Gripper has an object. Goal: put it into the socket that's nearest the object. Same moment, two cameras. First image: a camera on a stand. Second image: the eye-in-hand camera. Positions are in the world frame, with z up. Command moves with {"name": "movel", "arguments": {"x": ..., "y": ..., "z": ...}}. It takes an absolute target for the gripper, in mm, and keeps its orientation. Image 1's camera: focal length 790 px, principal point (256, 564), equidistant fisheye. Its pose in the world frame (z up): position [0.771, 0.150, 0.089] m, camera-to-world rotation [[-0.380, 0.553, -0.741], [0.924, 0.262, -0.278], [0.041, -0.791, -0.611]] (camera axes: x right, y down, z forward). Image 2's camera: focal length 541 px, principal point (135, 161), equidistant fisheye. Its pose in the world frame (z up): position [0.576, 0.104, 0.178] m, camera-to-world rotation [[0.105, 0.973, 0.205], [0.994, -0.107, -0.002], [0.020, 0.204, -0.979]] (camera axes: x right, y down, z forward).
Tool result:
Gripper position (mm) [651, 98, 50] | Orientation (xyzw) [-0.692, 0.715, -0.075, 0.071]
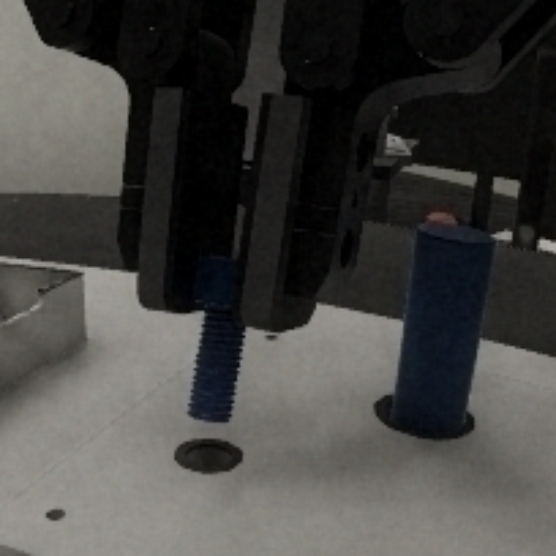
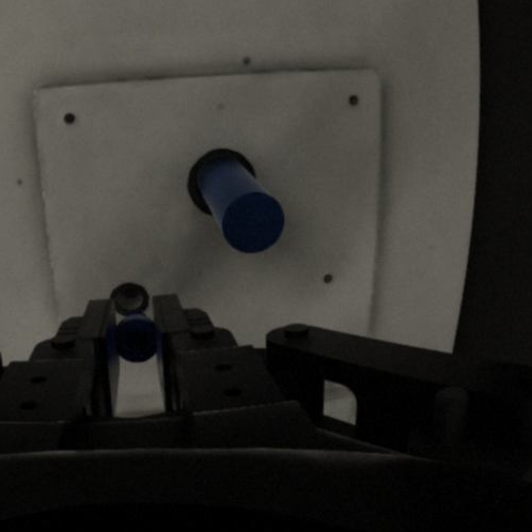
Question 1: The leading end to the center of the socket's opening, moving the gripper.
{"name": "movel", "arguments": {"x": 647, "y": 96, "z": 40}}
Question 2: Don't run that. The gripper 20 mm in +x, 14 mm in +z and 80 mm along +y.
{"name": "movel", "arguments": {"x": 671, "y": 178, "z": 64}}
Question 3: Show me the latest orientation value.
[-0.692, 0.715, -0.075, 0.071]
